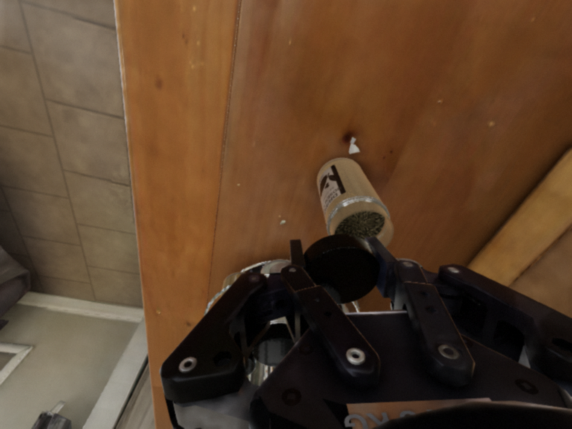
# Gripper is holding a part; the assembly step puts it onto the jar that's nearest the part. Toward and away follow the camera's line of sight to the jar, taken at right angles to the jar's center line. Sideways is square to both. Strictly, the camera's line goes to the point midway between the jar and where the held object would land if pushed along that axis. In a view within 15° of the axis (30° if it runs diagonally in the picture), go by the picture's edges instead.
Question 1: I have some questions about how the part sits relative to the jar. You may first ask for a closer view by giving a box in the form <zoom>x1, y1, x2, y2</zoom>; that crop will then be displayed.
<zoom>250, 160, 420, 330</zoom>
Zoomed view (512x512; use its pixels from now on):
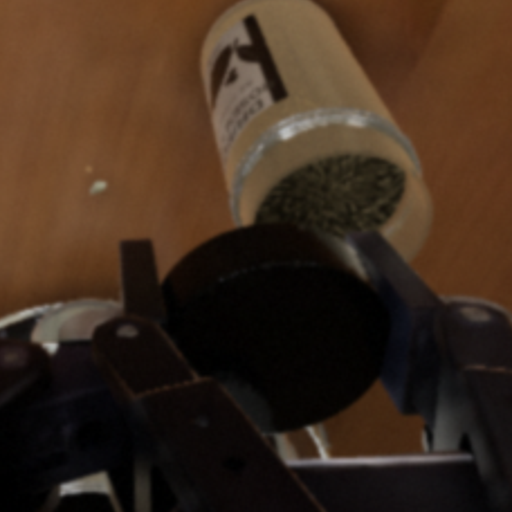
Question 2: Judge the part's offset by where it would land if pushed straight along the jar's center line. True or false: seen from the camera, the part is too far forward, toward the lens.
False
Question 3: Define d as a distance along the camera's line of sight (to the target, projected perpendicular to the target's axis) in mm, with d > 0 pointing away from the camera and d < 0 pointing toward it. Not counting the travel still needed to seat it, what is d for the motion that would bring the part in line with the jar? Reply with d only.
-1.1
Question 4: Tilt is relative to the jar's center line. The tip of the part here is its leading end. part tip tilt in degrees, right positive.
-3
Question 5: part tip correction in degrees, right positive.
3
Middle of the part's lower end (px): (261,312)
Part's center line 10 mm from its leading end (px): (272,347)
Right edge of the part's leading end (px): (370,278)
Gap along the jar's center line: 17.3 mm
